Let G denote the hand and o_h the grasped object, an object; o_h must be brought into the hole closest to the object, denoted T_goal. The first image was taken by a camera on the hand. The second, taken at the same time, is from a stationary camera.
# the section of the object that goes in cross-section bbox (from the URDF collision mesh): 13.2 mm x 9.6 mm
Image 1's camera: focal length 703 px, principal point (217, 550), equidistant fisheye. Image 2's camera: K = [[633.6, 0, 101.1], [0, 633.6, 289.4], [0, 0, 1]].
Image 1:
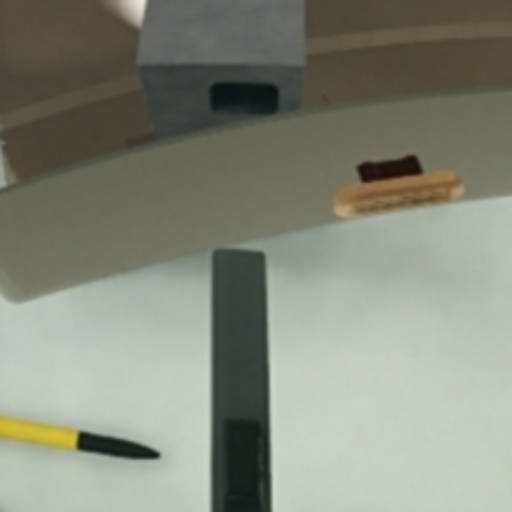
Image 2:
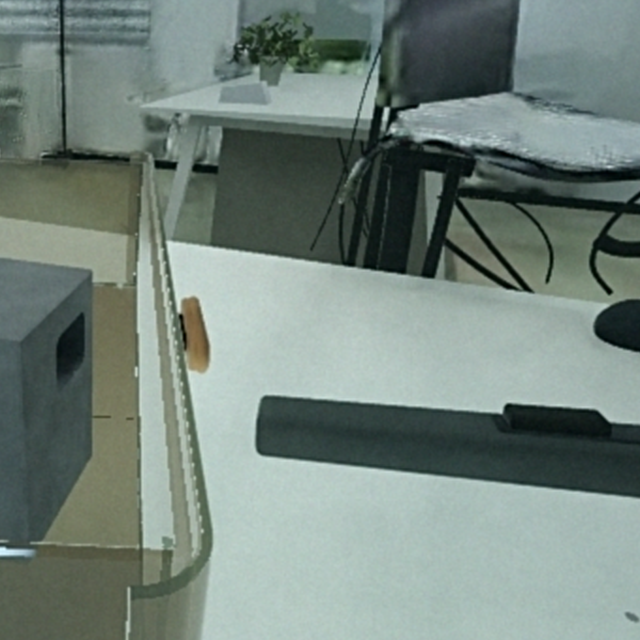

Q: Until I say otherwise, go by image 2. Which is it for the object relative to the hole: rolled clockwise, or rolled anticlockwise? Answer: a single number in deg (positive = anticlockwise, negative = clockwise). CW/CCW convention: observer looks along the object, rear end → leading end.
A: -7

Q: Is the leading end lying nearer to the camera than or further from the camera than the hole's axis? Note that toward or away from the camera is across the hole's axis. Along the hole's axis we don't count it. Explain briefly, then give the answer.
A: Image 2: leading end at (256, 424), hole at (71, 351)
Image 1: leading end at (237, 255), hole at (244, 99)
Let g be the gap along the axis, d the offset away from image 2's camera, and s the offset downward in image 2
s ≈ 8.3 mm
In image 2 it looks 41.0 mm out along the axis: 0.94 g + 0.33 d - 0.01 s = 41.0
In image 1 it looks 0.2 mm across the axis (right is positive): 0.88 d - 0.48 s = 0.2
Solving: g = 42.0 mm, d = 4.8 mm
=> Further

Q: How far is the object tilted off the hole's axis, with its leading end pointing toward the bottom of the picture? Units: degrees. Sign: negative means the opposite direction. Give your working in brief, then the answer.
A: Leading end at (256, 424)
50 mm back along its center line: (528, 450)
If it were straight, that would be at (528, 476)
The difference has a component of 26.1 px toward the top of the picture
At about 5.41 px/mm, that's 26.1 / 5.41 = 4.8 mm
Its rear end leans asin(4.8 / 50) = 6° that way, so its leading end points toward the bottom of the picture
=> 6

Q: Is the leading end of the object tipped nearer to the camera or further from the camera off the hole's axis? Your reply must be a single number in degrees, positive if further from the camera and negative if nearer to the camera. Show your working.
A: If it were straight, the object would be seen about 88° from end-on
It's seen about 88° from end-on
Its rear end leans 88 - 88 = 0°
=> 0
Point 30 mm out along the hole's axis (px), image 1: (239, 195)
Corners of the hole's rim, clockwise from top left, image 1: (208, 82), (279, 84), (278, 115), (211, 114)
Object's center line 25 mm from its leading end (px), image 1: (238, 348)
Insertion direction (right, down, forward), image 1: [0.05, -1.00, 0.03]
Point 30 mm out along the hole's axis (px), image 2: (203, 374)
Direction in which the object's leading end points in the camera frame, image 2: [-0.96, -0.04, 0.28]
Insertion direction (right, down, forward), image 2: [-0.94, -0.13, 0.30]
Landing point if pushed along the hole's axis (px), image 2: (71, 388)
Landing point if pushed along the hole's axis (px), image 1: (243, 120)

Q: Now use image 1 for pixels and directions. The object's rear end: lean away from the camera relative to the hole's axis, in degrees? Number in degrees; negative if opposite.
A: -5
